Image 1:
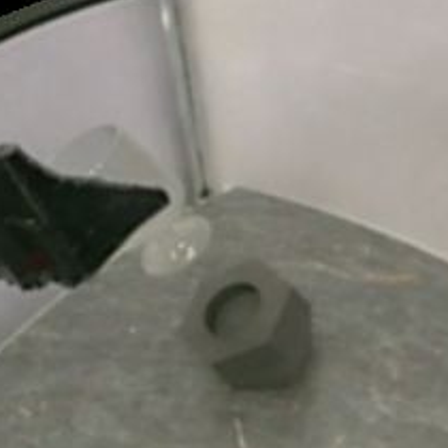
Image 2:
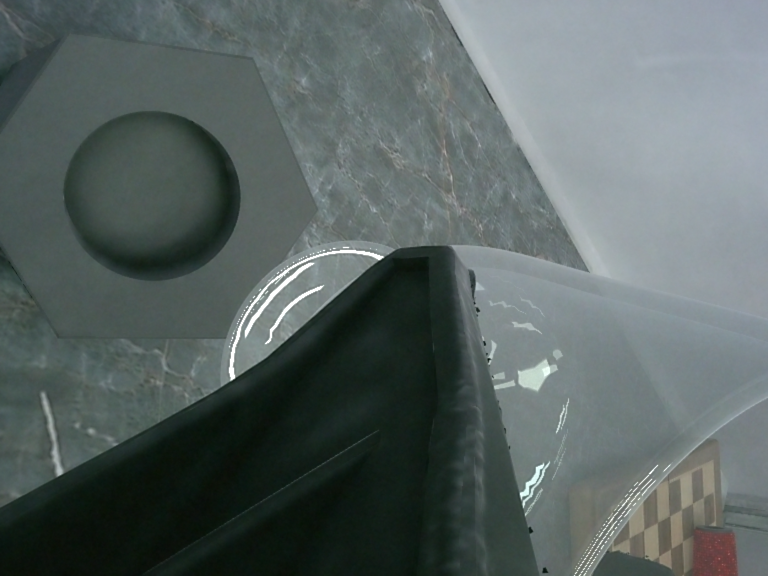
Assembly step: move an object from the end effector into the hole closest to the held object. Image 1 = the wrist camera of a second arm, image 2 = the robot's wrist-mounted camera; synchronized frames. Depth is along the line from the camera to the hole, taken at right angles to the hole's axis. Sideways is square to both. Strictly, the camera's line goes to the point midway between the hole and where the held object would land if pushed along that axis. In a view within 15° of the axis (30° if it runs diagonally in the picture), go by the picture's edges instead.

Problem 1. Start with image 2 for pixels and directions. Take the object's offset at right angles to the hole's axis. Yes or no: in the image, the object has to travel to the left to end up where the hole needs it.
Yes

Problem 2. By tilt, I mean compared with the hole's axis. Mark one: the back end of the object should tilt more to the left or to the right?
left

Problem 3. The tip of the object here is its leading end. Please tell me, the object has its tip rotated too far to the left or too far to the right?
Too far to the left.

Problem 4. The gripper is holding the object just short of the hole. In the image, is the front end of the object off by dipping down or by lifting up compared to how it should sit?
down

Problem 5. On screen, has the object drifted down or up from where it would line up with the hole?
Down

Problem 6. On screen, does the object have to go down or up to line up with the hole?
Up

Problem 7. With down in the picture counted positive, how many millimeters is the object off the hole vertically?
19.5 mm
